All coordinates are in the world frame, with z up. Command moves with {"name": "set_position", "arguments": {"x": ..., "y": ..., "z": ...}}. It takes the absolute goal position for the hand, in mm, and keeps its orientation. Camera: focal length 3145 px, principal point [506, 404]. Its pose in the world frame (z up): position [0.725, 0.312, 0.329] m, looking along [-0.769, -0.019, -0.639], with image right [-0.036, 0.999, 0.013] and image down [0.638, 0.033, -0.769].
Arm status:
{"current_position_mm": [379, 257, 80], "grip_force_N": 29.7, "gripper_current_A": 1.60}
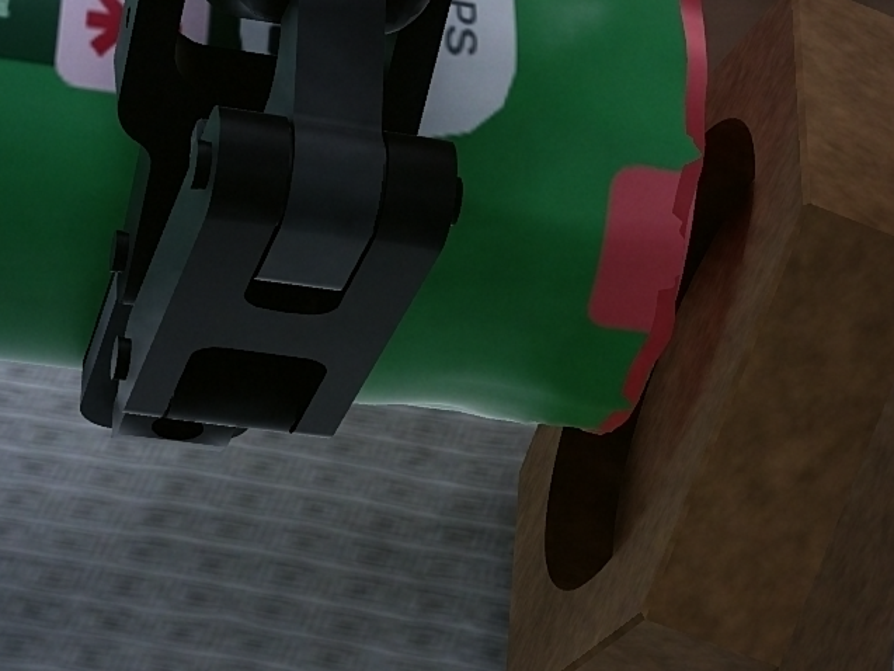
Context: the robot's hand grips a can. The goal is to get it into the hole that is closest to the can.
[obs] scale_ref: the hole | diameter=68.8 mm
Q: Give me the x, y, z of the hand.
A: [379, 257, 80]
